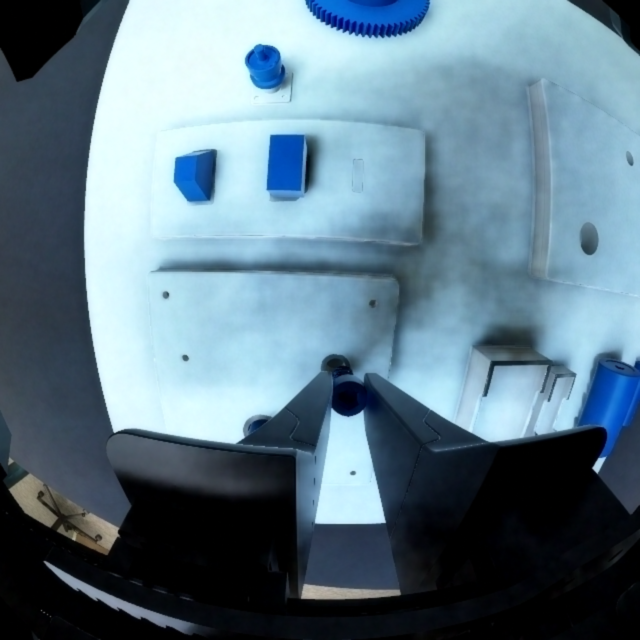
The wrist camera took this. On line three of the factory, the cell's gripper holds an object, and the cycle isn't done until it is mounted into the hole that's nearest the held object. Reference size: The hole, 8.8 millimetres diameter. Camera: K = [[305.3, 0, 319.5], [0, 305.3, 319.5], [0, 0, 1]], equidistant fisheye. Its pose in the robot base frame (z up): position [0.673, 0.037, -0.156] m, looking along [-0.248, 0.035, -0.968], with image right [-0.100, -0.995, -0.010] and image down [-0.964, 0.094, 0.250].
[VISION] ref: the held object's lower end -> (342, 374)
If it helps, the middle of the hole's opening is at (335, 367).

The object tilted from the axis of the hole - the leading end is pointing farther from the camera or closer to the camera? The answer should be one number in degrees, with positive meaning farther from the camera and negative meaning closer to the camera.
7

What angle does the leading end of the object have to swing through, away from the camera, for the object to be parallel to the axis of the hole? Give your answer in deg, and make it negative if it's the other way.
-7

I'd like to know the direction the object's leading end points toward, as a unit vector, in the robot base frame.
[-0.13, 0.02, -0.99]

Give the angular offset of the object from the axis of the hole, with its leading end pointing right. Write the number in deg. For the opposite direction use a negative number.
-2

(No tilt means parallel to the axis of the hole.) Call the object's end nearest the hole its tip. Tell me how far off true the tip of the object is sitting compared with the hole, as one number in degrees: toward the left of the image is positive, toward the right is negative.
2°

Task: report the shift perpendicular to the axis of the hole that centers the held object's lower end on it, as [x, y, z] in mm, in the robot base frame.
[1.5, 2.8, 0.0]

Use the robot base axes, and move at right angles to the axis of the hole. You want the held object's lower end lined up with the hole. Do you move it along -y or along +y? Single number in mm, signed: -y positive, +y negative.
-2.8

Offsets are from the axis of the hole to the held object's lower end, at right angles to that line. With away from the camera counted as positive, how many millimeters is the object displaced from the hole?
1.6 mm

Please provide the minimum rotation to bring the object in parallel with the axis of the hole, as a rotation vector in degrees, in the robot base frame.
[-1, -7, 0]
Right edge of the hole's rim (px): (345, 366)
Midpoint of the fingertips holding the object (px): (343, 385)
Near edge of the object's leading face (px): (341, 365)
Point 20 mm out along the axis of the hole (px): (337, 389)
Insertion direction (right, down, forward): [0.01, -0.25, 0.97]
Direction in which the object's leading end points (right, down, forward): [0.00, -0.12, 0.99]
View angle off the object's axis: 18 deg
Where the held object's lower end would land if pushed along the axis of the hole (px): (342, 370)
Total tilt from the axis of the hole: 8 deg
